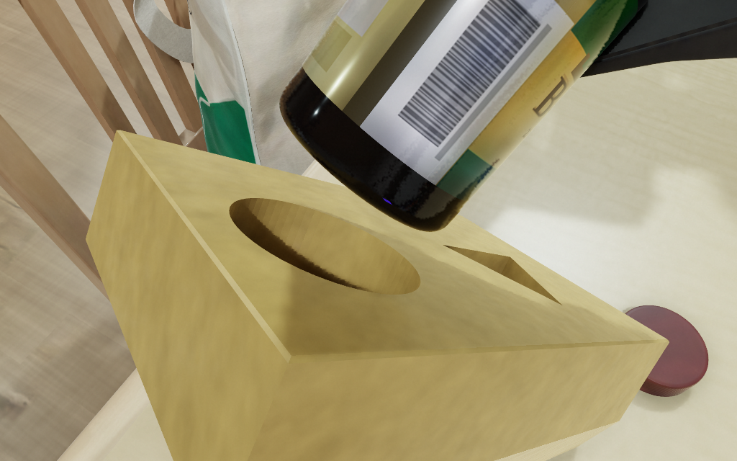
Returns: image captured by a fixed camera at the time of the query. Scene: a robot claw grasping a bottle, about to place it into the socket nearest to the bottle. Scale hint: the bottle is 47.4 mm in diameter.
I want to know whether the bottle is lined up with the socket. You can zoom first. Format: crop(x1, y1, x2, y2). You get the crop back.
crop(110, 0, 540, 430)
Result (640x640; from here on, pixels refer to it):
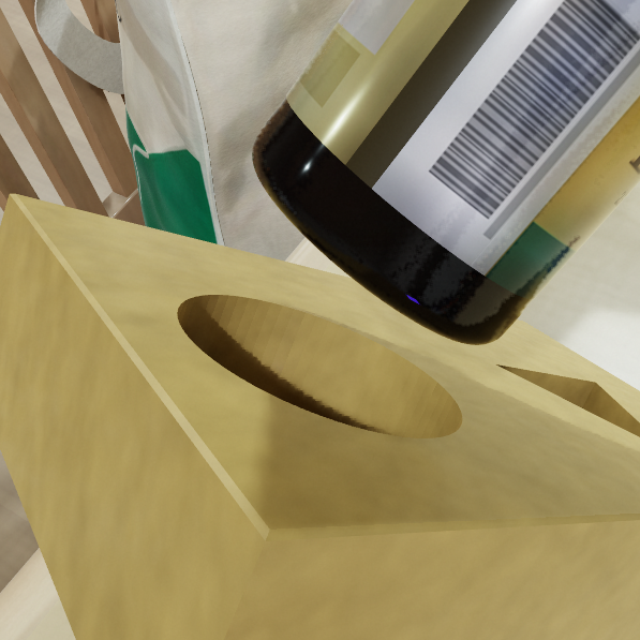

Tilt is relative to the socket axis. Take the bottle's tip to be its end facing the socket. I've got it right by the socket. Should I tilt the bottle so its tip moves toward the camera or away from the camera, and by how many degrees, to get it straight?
Tip toward the camera, 4°

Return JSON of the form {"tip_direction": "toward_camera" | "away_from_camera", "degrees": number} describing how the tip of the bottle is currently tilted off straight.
{"tip_direction": "away_from_camera", "degrees": 4}
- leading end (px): [370, 251]
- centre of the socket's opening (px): [325, 359]
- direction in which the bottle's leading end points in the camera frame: [-0.62, 0.73, 0.29]
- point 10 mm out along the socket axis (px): [348, 302]

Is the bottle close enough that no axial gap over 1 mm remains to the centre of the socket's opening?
no
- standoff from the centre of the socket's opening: 19 mm
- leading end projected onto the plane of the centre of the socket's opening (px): [326, 358]
